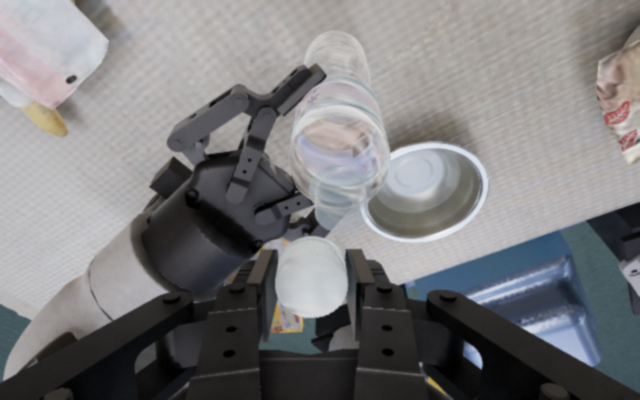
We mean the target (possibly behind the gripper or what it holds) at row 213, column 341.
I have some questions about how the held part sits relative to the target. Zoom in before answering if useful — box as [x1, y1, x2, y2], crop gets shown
[200, 130, 400, 330]
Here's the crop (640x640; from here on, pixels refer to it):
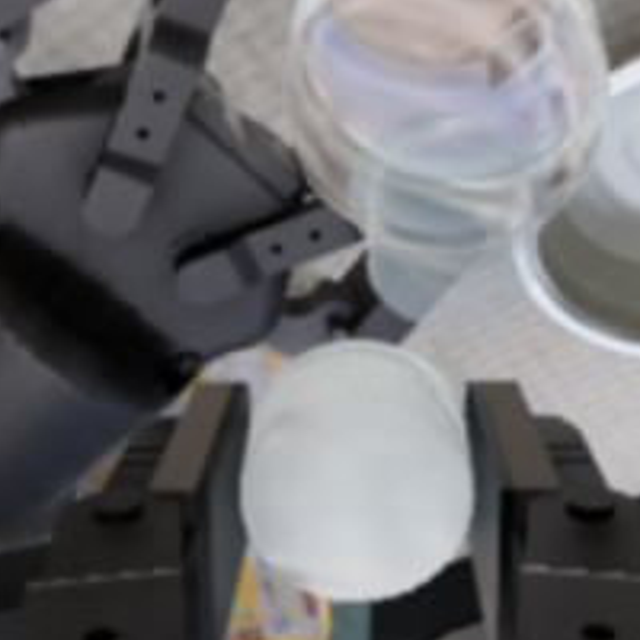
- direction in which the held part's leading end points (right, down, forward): [0.00, -0.29, 0.96]
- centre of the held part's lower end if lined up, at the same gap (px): x=458, y=373
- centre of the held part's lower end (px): x=357, y=442
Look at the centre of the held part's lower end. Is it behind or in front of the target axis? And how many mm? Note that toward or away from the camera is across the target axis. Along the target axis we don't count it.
behind, 13.8 mm
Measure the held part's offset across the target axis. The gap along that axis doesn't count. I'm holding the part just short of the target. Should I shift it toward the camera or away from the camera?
I should shift it toward the camera.
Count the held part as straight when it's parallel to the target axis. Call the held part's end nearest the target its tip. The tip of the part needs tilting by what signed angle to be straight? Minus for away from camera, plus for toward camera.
+22.3°
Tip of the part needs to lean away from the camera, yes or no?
No
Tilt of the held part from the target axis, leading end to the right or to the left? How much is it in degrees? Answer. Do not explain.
left, 1.0°
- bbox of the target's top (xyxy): [367, 200, 539, 327]
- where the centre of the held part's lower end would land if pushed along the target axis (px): x=362, y=334
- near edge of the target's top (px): x=455, y=199
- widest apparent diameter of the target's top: 172 px
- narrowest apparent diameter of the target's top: 128 px
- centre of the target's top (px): x=453, y=267
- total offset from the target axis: 19.4 mm
